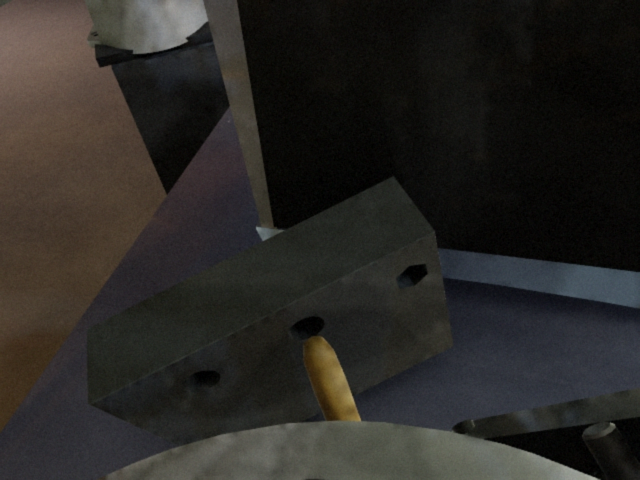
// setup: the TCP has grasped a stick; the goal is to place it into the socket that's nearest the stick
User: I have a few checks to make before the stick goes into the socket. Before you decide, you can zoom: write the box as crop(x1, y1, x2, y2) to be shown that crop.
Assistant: crop(200, 290, 380, 470)
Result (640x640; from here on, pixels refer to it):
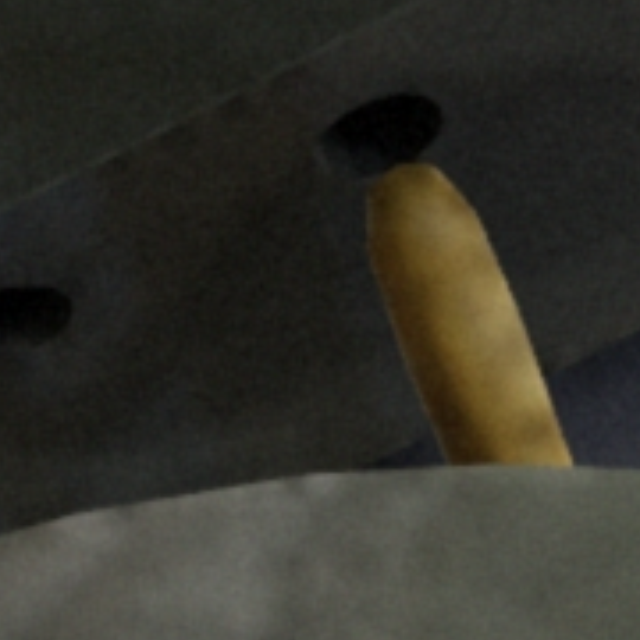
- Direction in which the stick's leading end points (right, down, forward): [-0.33, -0.68, 0.66]
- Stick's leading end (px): (398, 172)
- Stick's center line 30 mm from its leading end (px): (489, 409)
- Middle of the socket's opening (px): (379, 137)
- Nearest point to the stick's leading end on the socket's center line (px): (398, 185)
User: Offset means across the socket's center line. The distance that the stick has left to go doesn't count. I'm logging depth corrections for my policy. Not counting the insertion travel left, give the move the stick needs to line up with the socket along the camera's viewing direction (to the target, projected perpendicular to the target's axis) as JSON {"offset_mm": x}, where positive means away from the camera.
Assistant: {"offset_mm": 2.7}
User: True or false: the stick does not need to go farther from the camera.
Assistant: False
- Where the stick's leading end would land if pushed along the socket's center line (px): (378, 124)
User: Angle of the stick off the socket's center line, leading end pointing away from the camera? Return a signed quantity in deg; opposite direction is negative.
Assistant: 1
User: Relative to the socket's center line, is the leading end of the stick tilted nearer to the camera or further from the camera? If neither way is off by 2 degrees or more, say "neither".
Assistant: neither
